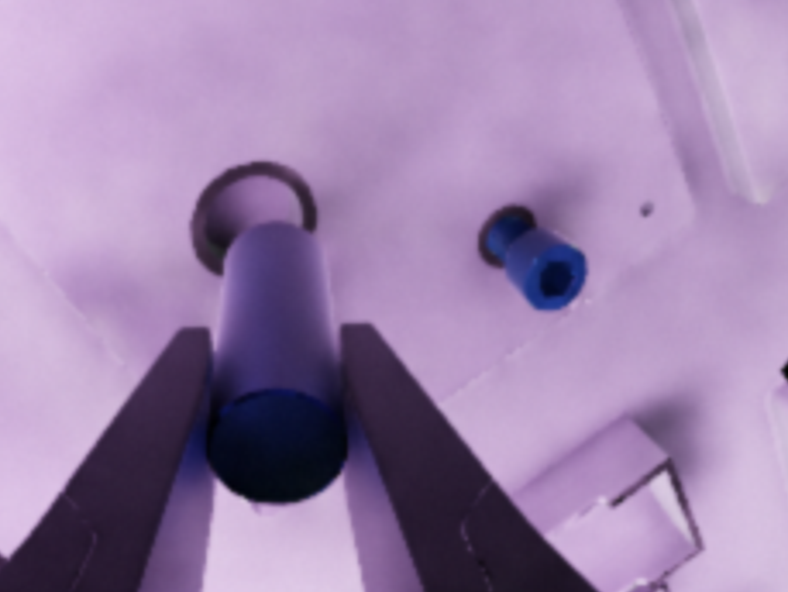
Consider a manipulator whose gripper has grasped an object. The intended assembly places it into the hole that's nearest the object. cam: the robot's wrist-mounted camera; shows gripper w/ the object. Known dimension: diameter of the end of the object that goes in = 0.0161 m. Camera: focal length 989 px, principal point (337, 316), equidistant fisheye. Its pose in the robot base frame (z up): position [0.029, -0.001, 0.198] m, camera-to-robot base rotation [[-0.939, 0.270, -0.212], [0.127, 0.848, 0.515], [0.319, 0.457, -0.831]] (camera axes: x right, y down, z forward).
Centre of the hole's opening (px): (254, 224)
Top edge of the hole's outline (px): (252, 176)
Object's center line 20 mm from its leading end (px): (276, 328)
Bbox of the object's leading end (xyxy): [224, 219, 327, 313]
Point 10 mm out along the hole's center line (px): (270, 248)
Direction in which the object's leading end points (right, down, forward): [-0.06, -0.46, 0.89]
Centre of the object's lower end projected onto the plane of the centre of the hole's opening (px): (253, 233)
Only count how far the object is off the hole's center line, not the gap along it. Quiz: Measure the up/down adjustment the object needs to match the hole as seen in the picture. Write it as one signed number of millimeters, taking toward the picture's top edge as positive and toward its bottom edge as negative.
+1.6 mm
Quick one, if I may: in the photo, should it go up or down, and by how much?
Up, 1.6 mm
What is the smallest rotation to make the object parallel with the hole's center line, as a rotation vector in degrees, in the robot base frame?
[-3, -15, 0]
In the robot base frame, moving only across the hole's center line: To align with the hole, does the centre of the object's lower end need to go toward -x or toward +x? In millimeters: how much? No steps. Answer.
0.4 mm -x
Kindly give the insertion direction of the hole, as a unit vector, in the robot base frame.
[0.00, 0.00, -1.00]
